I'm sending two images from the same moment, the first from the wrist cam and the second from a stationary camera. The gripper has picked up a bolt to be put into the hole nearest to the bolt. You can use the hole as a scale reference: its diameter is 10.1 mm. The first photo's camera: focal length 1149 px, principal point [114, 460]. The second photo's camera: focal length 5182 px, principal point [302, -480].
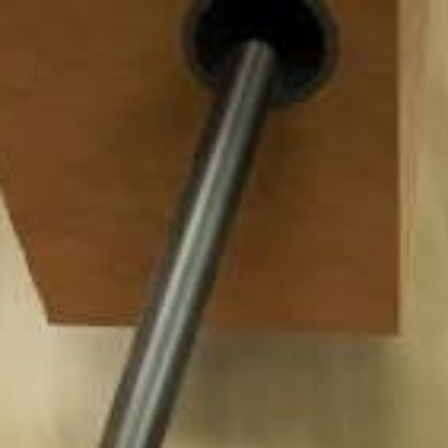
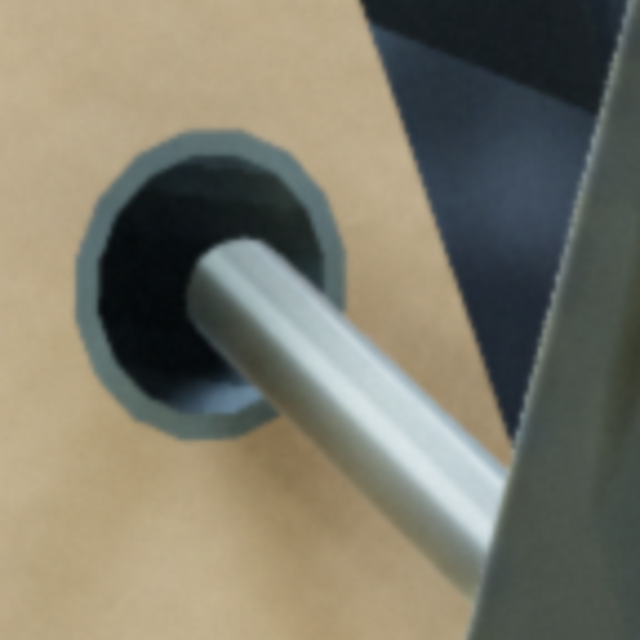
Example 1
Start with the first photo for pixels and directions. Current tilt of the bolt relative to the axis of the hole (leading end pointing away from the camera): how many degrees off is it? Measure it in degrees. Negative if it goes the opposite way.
-18.9

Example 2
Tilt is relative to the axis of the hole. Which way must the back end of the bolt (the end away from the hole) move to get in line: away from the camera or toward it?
Toward it

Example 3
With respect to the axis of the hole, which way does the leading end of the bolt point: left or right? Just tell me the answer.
Right

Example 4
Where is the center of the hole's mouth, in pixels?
[259, 45]

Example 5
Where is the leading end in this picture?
[257, 52]

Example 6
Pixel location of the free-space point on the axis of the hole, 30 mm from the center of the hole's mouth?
[189, 347]

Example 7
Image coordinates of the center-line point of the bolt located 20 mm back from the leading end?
[181, 287]

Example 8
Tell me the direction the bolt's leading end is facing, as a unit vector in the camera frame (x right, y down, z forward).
[0.30, -0.93, 0.22]

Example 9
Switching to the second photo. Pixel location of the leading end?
[225, 279]

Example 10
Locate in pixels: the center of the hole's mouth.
[212, 284]

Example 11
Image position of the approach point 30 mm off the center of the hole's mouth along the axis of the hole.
[630, 347]

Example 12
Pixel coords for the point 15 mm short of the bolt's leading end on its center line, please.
[392, 442]

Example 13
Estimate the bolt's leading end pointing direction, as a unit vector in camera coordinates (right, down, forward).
[-0.42, -0.27, 0.87]

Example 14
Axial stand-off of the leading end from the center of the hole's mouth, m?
0.001 m

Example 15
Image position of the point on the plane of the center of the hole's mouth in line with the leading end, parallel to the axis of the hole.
[211, 277]

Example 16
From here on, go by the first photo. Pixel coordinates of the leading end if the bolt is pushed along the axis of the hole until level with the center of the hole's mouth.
[259, 42]

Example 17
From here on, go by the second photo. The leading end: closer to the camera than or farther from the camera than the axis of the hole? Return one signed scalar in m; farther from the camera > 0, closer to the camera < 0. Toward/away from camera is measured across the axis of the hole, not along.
0.000
